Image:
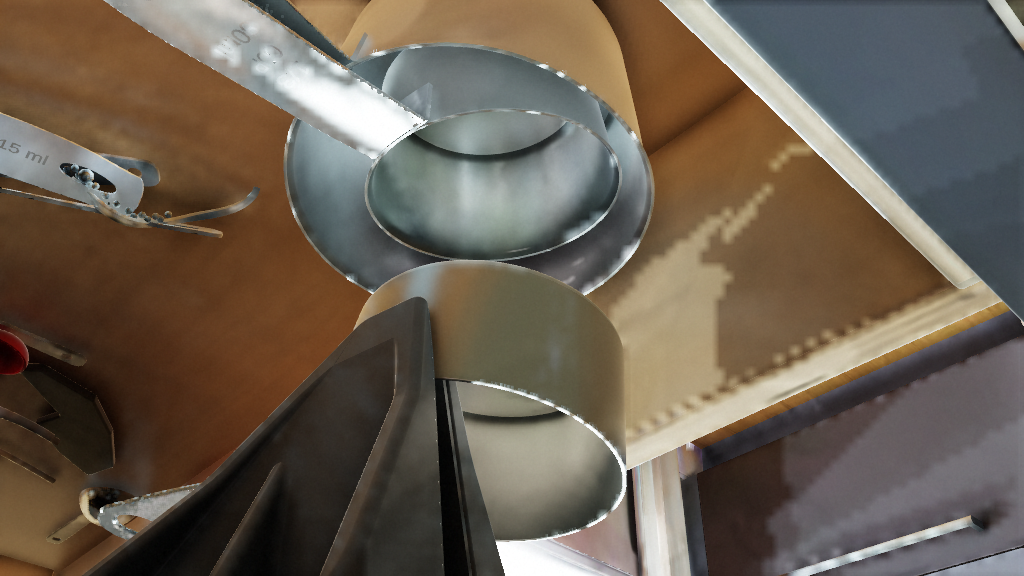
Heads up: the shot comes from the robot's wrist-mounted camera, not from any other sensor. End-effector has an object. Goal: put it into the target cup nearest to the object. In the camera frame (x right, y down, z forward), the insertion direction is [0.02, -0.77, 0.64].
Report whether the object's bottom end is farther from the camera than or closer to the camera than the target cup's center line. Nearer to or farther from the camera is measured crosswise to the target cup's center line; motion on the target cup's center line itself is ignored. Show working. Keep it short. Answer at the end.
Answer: Leading end at (489, 345), target cup at (471, 199)
Gap along the axis ≈ 40.0 mm
Pushed straight in, it lands at (496, 206)
Its miss has a component of 5.0 px farther from the camera
Scale that way ≈ 3.1 px/mm
Offset = 5.0 / 3.1 = 1.6 mm
Final answer: farther

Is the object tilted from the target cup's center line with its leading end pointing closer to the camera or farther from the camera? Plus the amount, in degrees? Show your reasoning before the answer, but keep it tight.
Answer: Leading end at (489, 345)
20 mm back along its center line: (477, 428)
If it were straight, that would be at (485, 431)
The difference has a component of 2.3 px closer to the camera
At about 2.76 px/mm, that's 2.3 / 2.76 = 0.8 mm
Its tail end leans asin(0.8 / 20) = 2° that way, so its leading end points farther from the camera
Final answer: farther, 2°

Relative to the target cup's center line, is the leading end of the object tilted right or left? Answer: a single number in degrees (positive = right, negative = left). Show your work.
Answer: Leading end at (489, 345)
20 mm back along its center line: (477, 428)
If it were straight, that would be at (485, 431)
The difference has a component of 8.4 px left
At about 5.34 px/mm, that's 8.4 / 5.34 = 1.6 mm
Its tail end leans asin(1.6 / 20) = 5° that way, so its leading end points right
Final answer: 5
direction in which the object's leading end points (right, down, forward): [0.10, -0.73, 0.68]
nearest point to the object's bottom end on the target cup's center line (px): (460, 338)
